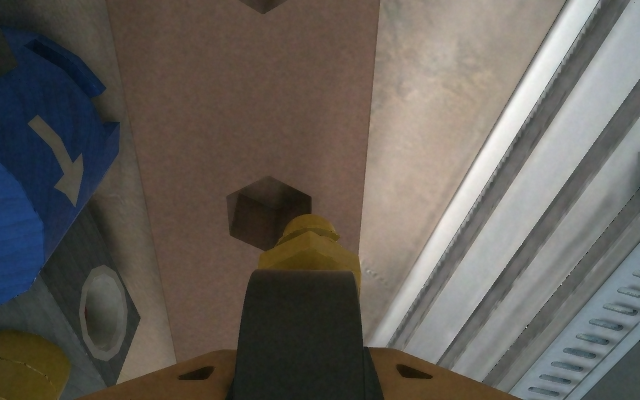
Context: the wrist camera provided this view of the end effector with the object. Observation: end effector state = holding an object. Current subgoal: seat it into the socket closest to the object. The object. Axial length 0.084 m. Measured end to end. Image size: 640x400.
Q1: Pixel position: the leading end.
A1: (309, 234)
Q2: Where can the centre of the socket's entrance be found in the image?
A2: (269, 216)
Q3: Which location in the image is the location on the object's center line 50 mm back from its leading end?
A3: (307, 364)
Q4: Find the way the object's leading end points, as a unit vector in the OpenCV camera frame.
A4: [-0.01, -0.45, 0.89]
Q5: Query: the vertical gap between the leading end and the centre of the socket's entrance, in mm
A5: 12 mm
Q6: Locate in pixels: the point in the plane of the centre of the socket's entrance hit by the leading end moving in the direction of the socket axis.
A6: (309, 210)
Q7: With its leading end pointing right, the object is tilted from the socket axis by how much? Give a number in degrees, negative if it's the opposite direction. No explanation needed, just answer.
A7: 1
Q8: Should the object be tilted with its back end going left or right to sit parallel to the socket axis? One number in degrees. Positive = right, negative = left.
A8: 1
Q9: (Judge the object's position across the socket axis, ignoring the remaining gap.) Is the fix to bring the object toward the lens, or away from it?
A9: Away from the lens, 3 mm.
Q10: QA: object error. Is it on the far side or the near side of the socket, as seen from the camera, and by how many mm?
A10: Near side, 3 mm
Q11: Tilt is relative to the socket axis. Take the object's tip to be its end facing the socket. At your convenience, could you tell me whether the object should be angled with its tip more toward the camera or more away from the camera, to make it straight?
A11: Toward
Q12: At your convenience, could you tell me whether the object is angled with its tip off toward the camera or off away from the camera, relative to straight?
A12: Away
